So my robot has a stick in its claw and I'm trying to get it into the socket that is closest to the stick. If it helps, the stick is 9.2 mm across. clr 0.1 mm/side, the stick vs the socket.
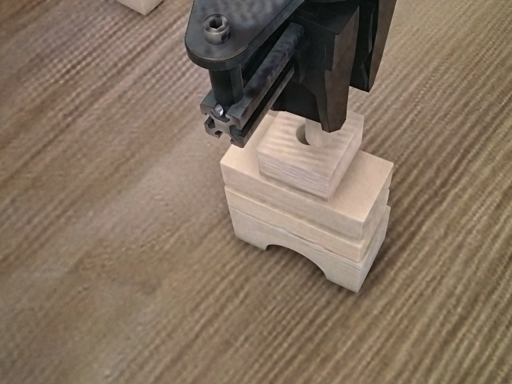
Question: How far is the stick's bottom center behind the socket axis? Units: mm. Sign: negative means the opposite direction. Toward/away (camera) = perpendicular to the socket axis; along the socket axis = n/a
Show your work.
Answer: Bottom at [318, 136], socket at [309, 133]
Gap along the axis ≈ 5.1 mm
Pushed straight in, it lands at [318, 145]
Its miss has a component of 12.3 px toward the viewer
Scale that way ≈ 2.3 px/mm
Offset = 12.3 / 2.3 = 5.3 mm
=> -5.3

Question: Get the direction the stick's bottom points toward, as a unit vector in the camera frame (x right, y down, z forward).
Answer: [0.07, 0.51, 0.86]

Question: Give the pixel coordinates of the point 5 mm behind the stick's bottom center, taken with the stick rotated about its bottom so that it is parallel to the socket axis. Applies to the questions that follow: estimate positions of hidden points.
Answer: [319, 128]

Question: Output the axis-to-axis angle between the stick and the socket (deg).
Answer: 1°
